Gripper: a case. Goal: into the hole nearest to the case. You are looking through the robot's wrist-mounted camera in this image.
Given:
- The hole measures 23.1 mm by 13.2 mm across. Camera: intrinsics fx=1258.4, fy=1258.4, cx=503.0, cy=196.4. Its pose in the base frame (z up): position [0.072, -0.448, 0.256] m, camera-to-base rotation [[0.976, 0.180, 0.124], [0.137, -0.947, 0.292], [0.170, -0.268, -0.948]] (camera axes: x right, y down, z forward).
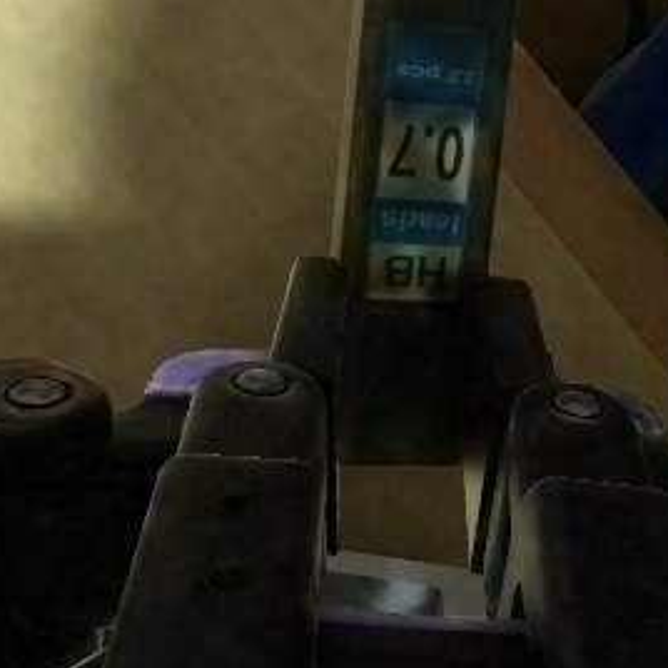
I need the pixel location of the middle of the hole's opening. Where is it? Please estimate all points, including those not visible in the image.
(358, 596)

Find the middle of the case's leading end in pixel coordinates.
(388, 456)

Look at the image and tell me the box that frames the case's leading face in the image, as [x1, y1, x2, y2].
[310, 443, 468, 470]

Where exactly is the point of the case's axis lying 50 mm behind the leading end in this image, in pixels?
(428, 76)

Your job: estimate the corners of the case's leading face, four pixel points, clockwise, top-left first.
(310, 443), (450, 444), (468, 469), (321, 470)

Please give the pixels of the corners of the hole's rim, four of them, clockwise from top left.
(275, 563), (441, 587), (446, 632), (267, 607)

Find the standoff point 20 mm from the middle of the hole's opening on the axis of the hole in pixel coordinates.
(386, 453)

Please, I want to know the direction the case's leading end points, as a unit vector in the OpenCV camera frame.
[-0.11, 0.98, 0.15]

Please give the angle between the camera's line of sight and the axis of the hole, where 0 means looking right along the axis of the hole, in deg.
65°

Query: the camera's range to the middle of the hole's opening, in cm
17.7 cm

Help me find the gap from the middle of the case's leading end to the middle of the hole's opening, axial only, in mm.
19.6 mm

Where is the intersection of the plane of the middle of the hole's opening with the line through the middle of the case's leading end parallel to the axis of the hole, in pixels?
(361, 597)

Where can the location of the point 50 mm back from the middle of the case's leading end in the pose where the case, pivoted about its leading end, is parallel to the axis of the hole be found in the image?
(461, 81)

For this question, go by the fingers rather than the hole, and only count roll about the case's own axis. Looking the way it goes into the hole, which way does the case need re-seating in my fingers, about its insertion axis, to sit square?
Clockwise

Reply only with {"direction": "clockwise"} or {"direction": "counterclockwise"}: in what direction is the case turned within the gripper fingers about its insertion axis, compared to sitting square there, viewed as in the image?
{"direction": "counterclockwise"}

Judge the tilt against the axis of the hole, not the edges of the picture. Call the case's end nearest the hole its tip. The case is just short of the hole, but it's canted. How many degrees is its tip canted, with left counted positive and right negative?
-5°

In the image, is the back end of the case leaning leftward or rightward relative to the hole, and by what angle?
Leftward, 5°

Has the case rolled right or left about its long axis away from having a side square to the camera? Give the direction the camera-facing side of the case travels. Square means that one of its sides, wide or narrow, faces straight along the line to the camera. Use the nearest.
Right

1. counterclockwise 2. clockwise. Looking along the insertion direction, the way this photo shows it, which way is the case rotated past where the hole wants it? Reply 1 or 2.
1

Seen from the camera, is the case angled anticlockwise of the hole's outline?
Yes

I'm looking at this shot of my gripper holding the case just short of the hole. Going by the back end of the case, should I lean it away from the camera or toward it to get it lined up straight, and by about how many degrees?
Away from the camera, 2°

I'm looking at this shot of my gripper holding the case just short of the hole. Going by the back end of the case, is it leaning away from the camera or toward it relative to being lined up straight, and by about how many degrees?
Toward the camera, 2°

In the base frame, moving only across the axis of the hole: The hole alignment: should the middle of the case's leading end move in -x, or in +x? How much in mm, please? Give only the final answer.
-x, 0.4 mm

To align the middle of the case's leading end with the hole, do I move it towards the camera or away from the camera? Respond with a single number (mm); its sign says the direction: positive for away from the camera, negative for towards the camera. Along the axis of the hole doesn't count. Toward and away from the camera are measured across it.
0.0

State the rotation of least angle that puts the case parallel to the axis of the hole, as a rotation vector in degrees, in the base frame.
[-1, 2, -5]

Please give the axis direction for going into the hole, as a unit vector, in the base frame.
[0.00, -0.92, -0.40]
